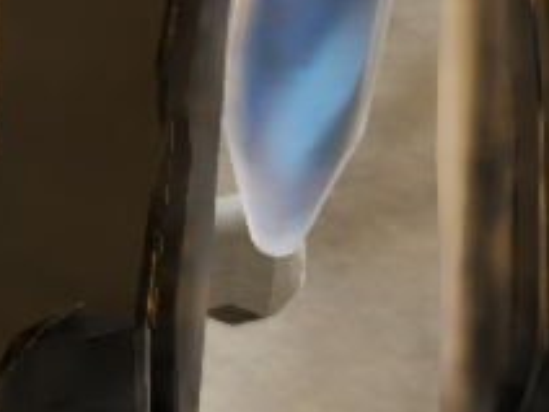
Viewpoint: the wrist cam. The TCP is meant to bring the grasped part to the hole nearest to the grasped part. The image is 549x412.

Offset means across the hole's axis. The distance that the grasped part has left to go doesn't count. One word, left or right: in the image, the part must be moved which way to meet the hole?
left
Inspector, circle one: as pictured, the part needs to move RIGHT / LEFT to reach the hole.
Left
